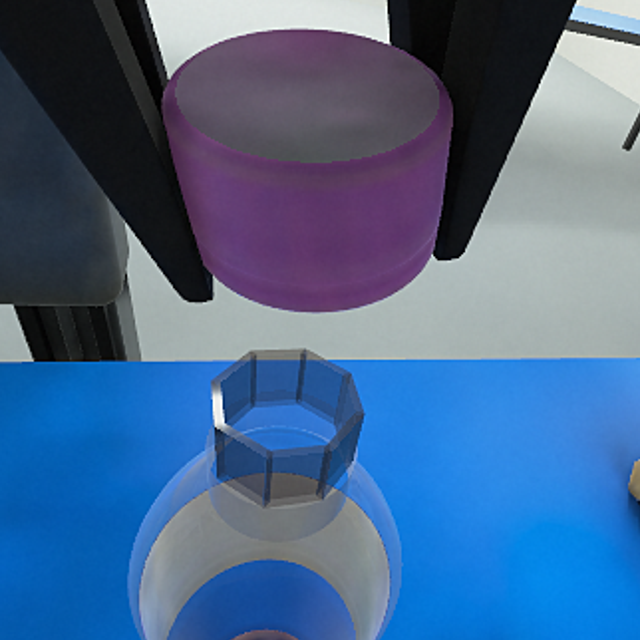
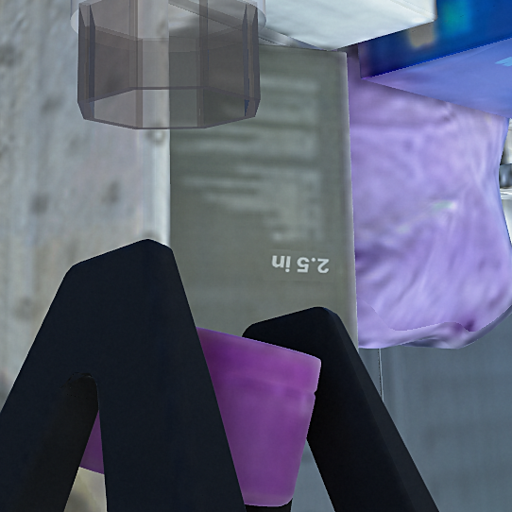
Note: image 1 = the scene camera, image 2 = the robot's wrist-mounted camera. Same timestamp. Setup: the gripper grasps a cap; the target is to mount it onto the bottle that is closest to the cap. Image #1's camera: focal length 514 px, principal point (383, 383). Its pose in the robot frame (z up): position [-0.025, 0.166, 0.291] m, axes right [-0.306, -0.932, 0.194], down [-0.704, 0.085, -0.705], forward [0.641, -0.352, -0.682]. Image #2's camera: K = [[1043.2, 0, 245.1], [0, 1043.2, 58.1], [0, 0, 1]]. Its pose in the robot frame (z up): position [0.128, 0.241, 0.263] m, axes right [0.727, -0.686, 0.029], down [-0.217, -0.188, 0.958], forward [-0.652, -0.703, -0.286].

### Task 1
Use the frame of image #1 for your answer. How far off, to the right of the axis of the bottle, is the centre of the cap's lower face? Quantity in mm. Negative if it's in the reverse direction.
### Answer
1.5

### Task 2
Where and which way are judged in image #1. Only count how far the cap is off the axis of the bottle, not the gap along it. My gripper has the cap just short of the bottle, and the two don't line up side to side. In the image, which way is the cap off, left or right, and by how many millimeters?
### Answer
Right, 1.5 mm

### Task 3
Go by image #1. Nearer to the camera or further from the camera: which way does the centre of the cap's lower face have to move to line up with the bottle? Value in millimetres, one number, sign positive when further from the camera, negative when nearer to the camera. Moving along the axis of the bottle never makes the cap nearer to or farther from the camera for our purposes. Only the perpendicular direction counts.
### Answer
-3.3

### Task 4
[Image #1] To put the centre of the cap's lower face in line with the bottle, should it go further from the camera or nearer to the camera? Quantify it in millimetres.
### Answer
nearer, 3.3 mm

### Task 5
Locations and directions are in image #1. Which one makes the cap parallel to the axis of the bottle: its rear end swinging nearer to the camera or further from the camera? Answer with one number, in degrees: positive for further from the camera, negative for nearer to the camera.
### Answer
11.1

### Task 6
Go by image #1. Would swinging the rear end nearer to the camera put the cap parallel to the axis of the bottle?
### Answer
no

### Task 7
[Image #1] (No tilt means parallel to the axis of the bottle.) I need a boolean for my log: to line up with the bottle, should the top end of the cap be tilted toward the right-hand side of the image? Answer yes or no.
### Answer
yes

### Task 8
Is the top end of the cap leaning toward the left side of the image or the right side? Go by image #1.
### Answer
Left side

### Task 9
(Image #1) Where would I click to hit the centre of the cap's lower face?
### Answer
(317, 226)

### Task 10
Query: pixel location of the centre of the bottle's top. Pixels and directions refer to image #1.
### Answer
(288, 397)

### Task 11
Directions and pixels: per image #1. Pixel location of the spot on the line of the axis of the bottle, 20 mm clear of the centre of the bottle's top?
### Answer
(298, 294)

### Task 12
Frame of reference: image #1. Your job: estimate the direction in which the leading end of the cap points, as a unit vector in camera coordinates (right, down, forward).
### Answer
[-0.07, 0.57, 0.82]

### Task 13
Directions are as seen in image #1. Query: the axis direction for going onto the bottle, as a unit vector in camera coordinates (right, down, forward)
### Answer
[-0.19, 0.70, 0.68]

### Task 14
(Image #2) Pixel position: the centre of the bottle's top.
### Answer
(169, 109)

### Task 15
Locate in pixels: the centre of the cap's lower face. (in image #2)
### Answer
(200, 333)

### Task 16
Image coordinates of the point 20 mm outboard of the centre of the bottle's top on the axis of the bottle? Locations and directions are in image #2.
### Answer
(171, 264)

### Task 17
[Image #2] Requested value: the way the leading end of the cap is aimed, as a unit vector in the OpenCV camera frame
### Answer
[0.20, -0.93, 0.31]

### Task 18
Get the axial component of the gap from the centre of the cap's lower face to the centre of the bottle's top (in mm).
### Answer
28.5 mm

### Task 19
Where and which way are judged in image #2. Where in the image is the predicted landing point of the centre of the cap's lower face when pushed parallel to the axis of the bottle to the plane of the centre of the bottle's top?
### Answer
(197, 108)

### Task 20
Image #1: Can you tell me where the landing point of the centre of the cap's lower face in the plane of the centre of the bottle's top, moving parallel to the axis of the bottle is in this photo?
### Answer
(299, 383)

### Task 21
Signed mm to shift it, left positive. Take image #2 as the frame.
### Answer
3.6 mm

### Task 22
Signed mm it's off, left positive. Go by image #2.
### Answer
-3.6 mm
